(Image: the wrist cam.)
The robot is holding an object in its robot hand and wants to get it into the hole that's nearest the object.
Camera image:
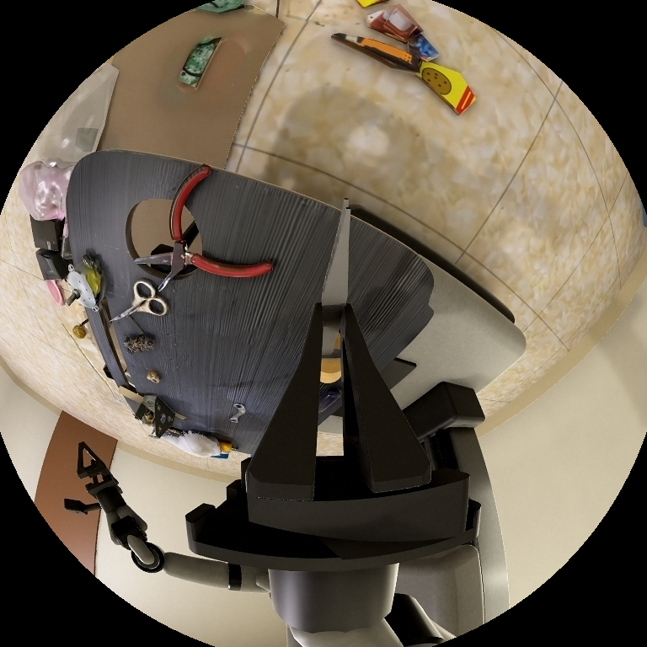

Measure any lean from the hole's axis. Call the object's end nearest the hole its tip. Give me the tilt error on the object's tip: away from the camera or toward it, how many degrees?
Toward the camera, 4.4°
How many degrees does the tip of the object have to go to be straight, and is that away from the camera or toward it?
4.4°, away from the camera
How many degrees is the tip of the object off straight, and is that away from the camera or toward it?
4.4°, toward the camera
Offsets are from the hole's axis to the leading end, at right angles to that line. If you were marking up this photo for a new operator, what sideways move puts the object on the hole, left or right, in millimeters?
Right, 3 mm
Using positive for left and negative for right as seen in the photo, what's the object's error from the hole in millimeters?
+3 mm
